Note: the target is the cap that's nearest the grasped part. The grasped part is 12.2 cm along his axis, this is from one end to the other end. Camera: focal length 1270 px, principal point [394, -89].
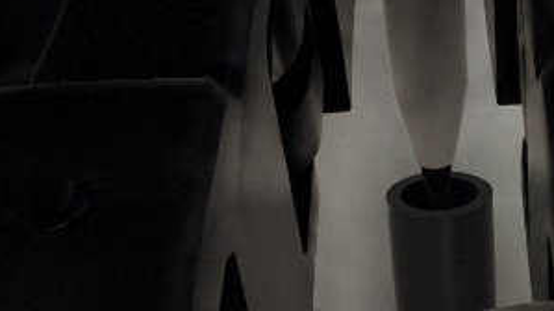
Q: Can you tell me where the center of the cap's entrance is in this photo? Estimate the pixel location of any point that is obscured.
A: [439, 193]

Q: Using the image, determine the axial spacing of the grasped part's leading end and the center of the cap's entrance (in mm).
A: 3.0

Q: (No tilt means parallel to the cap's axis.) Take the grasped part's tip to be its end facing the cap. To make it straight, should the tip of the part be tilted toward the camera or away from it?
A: The tip should be tilted 15° toward the camera.

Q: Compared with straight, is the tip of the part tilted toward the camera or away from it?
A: The tip is tilted 15° away from the camera.

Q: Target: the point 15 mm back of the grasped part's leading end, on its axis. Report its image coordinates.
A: [430, 96]

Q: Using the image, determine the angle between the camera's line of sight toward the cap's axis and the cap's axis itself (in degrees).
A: 65

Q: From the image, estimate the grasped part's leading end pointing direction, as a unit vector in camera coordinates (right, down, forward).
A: [0.07, 0.88, 0.46]

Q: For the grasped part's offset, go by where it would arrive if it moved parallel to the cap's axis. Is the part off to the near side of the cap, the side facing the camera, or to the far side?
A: near

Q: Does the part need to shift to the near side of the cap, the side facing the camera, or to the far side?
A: far

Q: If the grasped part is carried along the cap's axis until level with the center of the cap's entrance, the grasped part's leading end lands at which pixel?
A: [440, 230]

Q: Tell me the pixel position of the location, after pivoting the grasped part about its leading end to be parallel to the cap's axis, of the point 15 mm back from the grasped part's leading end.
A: [431, 79]

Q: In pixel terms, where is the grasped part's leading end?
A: [439, 205]

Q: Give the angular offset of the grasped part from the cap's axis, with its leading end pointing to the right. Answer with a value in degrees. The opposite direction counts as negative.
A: 1

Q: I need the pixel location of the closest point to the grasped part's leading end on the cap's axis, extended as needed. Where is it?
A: [437, 170]

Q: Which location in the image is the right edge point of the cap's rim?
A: [478, 191]
